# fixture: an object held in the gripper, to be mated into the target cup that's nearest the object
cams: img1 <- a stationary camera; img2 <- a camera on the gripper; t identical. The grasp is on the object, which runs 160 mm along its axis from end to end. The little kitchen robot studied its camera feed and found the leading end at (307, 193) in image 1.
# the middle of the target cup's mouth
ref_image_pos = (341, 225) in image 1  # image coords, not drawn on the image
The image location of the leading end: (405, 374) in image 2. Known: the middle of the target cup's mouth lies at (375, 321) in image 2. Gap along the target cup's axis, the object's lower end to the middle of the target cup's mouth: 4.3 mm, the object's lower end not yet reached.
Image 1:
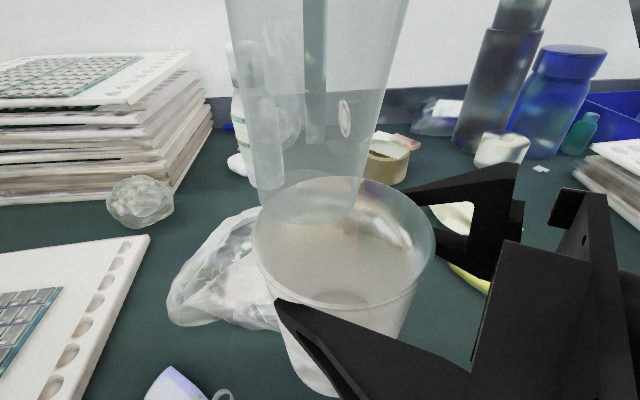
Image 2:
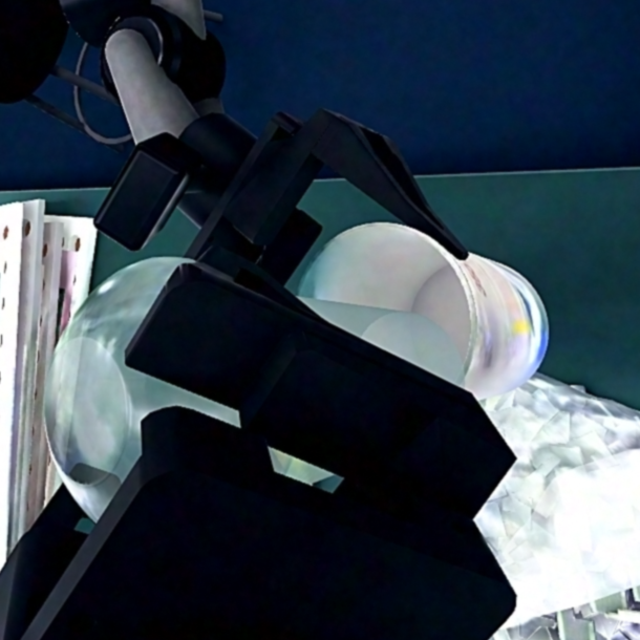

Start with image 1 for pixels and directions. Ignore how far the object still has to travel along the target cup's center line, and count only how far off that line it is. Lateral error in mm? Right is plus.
-17 mm
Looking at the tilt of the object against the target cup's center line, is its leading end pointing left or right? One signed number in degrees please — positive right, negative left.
-6
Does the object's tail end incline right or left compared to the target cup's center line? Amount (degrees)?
right, 6°
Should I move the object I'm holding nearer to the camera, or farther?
I should move it nearer.
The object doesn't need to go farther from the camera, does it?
No, it doesn't.
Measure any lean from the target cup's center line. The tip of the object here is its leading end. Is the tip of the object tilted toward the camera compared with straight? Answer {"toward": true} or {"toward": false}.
{"toward": true}
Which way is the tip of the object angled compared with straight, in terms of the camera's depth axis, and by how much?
Toward the camera, 2°
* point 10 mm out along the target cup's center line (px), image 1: (341, 210)
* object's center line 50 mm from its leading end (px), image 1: (312, 99)
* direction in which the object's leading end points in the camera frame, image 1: [-0.07, 0.80, 0.59]
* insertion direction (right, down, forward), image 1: [0.03, 0.78, 0.63]
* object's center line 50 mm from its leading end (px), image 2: (333, 382)
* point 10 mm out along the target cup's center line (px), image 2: (364, 320)
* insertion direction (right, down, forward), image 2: [0.64, 0.15, 0.75]
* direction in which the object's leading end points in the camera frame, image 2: [0.71, 0.10, 0.69]
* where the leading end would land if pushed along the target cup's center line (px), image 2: (409, 374)
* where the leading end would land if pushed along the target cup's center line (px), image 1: (308, 199)
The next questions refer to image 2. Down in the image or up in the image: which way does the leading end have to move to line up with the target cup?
up
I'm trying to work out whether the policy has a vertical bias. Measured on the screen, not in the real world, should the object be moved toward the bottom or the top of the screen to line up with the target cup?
Top
